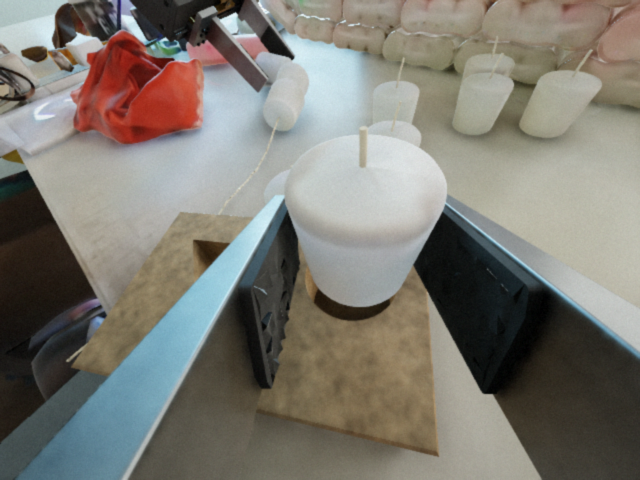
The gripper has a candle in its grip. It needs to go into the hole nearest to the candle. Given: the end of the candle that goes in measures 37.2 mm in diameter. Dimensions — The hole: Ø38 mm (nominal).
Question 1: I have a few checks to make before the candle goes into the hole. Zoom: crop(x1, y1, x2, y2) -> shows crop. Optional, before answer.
crop(170, 70, 530, 430)
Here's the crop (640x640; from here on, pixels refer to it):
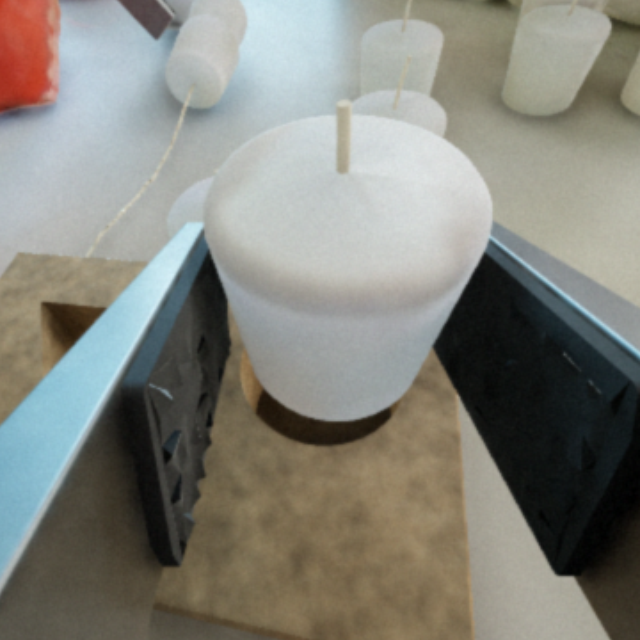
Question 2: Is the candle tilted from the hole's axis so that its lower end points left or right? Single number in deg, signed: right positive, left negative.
-1
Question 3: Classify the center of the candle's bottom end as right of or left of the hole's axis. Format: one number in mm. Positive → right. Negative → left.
2
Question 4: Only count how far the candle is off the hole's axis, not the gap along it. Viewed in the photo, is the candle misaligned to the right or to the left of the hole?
Right
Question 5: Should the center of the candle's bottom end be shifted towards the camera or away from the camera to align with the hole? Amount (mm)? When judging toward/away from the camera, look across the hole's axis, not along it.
3 mm away
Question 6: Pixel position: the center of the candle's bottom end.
[332, 345]
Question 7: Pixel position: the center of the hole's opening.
[321, 363]
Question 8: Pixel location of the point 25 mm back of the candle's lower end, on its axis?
[337, 260]
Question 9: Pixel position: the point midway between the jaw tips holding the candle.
[331, 289]
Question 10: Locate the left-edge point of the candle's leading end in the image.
[250, 343]
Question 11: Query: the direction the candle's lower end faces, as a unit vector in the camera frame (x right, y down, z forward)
[0.08, 0.61, 0.79]
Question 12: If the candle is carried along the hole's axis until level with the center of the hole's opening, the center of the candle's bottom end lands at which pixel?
[331, 375]
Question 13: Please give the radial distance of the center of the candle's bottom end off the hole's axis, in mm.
4
